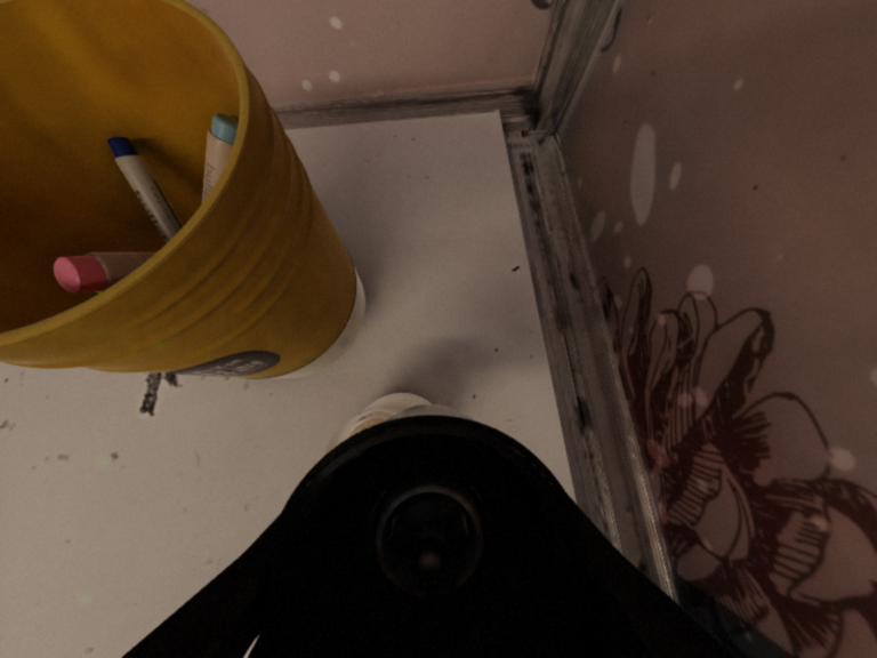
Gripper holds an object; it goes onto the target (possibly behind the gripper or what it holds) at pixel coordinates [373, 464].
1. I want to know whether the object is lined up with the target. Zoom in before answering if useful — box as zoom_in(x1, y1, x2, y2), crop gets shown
zoom_in(230, 310, 570, 650)
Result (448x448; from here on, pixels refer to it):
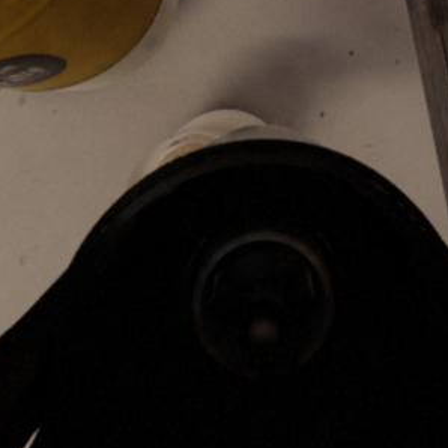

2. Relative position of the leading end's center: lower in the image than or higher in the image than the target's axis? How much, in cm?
lower, 0.01 cm

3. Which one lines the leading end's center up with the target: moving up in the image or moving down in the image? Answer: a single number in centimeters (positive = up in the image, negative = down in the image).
0.01

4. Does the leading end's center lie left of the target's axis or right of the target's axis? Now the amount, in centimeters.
right, 2.19 cm

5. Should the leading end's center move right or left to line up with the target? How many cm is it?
left, 2.19 cm

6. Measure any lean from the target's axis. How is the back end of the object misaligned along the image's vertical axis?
Tilted down

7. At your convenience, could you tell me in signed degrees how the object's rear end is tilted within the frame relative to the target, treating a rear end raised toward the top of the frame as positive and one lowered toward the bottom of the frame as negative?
-11°

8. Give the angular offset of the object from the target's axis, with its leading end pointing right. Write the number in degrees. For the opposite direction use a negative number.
-2

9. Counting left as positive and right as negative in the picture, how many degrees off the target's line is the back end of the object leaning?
-2°
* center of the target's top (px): (190, 203)
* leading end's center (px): (263, 207)
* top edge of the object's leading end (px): (263, 124)
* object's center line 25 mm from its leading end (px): (263, 254)
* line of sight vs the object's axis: 22°
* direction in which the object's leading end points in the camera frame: [-0.03, 0.06, 1.00]
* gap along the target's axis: 0.52 cm
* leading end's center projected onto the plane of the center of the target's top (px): (263, 204)
